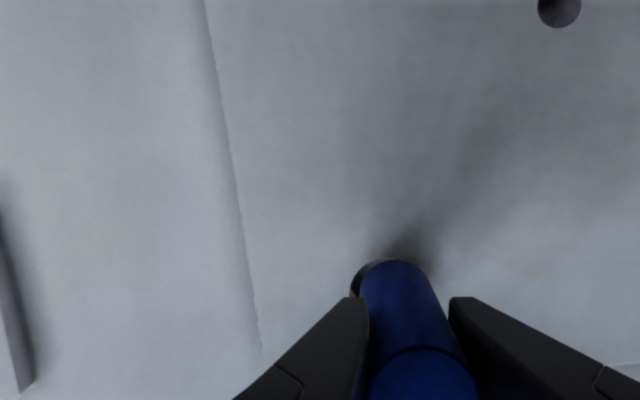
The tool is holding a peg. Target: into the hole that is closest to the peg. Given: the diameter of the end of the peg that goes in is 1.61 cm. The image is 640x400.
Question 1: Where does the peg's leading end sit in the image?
(395, 293)
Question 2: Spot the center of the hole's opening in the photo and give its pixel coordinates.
(386, 294)
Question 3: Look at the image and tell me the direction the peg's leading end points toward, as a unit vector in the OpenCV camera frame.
[0.04, -0.15, 0.99]
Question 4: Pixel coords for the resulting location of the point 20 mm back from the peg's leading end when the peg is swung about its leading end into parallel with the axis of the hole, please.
(404, 327)
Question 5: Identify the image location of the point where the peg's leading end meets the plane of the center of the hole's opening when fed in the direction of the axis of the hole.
(393, 285)
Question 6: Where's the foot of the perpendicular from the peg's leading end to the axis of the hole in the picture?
(388, 302)
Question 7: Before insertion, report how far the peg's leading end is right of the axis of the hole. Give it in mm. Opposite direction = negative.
2.0
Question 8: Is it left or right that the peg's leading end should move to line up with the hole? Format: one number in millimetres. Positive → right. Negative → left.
-2.0
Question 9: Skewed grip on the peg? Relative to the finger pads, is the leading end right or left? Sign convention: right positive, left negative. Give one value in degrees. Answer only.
1
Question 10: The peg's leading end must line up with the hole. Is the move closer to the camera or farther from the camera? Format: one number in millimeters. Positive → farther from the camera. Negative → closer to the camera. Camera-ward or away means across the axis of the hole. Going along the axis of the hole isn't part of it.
1.7
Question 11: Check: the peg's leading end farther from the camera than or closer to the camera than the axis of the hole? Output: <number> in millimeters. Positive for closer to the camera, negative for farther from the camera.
1.7
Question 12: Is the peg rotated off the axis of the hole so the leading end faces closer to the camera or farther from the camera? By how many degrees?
1° farther
